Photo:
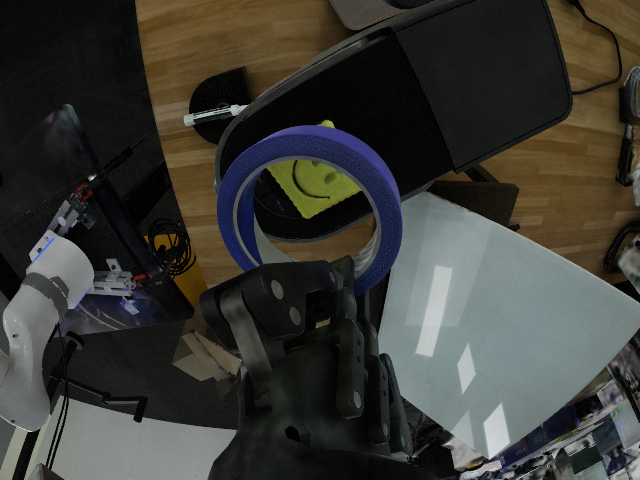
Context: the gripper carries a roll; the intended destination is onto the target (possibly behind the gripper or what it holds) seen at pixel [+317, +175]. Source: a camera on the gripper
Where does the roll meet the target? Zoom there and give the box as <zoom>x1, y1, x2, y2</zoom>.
<zoom>180, 20, 470, 310</zoom>
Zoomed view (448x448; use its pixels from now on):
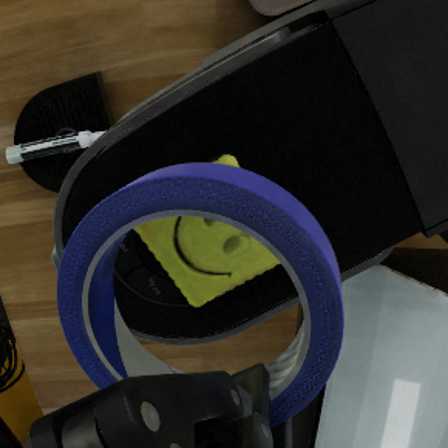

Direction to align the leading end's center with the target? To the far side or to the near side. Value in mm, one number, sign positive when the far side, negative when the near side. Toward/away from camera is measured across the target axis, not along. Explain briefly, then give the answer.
Leading end at (206, 295), target at (212, 239)
Gap along the axis ≈ 24.5 mm
Pushed straight on, it lands at (206, 267)
Its miss has a component of 27.2 px to the far side
Scale that way ≈ 2.13 px/mm
Offset = 27.2 / 2.13 = 12.8 mm
Answer: -12.8

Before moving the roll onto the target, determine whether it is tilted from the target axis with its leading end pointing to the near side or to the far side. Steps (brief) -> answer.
Leading end at (206, 295)
20 mm back along its center line: (193, 319)
If it were straight, that would be at (206, 323)
The difference has a component of 3.6 px to the near side
At about 2.4 px/mm, that's 3.6 / 2.4 = 1.5 mm
Its rear end leans asin(1.5 / 20) = 4° that way, so its leading end points to the far side
Answer: Far side

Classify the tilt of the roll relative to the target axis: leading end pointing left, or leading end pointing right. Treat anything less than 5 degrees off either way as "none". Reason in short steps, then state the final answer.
Leading end at (206, 295)
20 mm back along its center line: (193, 319)
If it were straight, that would be at (206, 323)
The difference has a component of 12.4 px left
At about 2.86 px/mm, that's 12.4 / 2.86 = 4.3 mm
Its rear end leans asin(4.3 / 20) = 12° that way, so its leading end points right
Answer: Right

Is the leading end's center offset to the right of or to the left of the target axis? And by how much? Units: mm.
Left, 2.7 mm

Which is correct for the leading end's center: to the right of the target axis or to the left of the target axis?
Left

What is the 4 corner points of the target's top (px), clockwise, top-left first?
(127, 222), (233, 158), (293, 259), (194, 311)

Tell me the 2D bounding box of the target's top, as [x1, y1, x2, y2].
[127, 158, 293, 311]

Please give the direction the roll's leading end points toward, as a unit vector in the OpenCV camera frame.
[0.20, -0.50, 0.84]

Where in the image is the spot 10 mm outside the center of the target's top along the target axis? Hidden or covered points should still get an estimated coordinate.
(212, 249)
